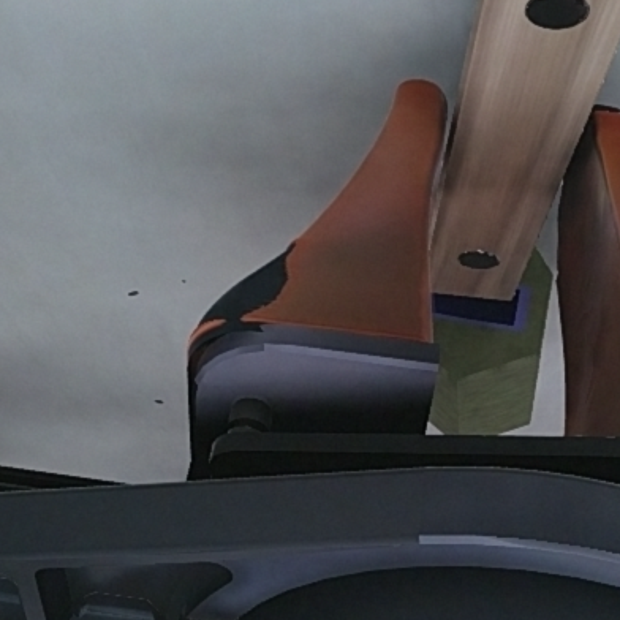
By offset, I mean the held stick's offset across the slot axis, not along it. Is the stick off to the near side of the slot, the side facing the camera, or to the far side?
near
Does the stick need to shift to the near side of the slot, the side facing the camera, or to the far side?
far
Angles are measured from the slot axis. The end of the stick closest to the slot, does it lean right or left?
It leans left.
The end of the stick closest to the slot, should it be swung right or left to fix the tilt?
It should be swung right.
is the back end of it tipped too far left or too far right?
right
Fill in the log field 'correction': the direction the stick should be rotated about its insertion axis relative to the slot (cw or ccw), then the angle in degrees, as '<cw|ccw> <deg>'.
cw 6
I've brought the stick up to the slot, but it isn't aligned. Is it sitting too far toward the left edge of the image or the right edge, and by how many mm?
The left edge, 1 mm
